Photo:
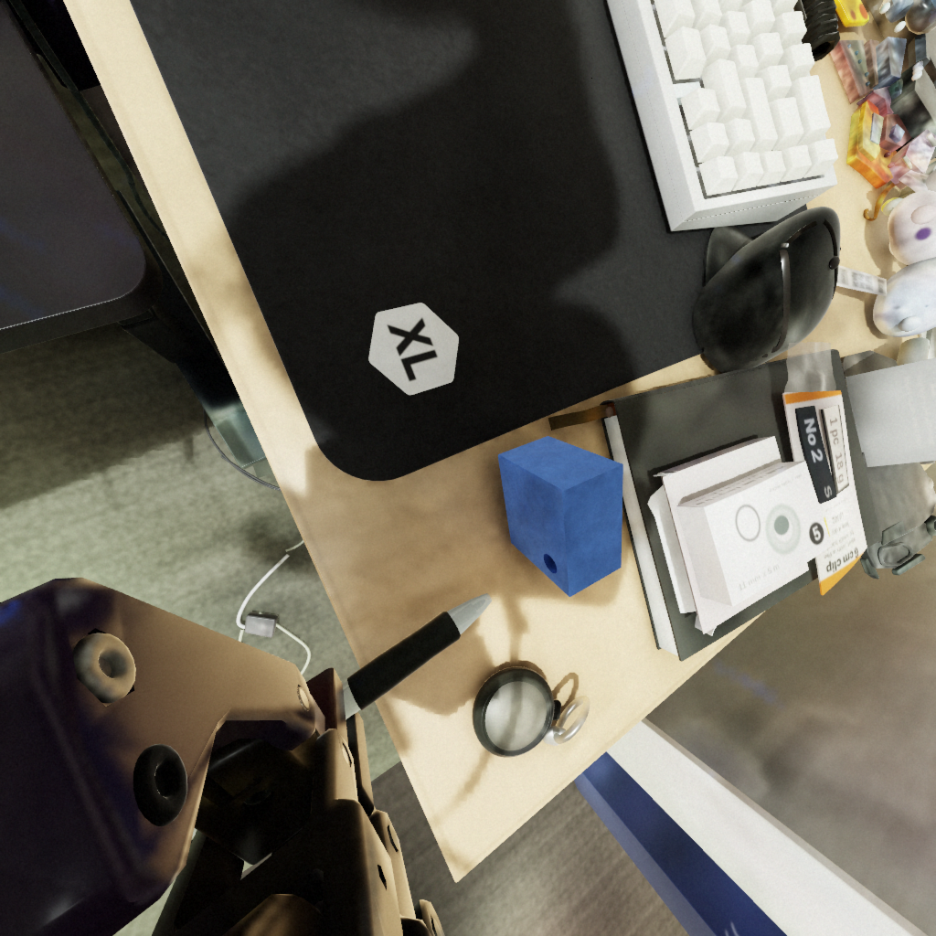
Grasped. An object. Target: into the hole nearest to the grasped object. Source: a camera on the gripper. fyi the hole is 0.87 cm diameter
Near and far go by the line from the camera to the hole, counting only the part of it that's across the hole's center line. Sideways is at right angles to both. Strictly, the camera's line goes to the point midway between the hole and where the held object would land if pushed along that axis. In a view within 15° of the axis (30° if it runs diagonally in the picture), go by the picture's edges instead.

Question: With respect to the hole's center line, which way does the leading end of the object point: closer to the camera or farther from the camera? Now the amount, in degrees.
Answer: farther, 1°
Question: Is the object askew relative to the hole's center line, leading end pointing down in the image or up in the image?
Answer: up
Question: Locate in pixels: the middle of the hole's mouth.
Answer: (550, 563)
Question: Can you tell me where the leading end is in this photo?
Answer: (489, 597)
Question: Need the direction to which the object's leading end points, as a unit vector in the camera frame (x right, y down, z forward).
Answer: [0.82, -0.43, 0.39]
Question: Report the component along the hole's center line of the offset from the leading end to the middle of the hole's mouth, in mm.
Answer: 29.2 mm
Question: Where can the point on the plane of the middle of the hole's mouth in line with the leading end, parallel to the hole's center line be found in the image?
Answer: (549, 565)
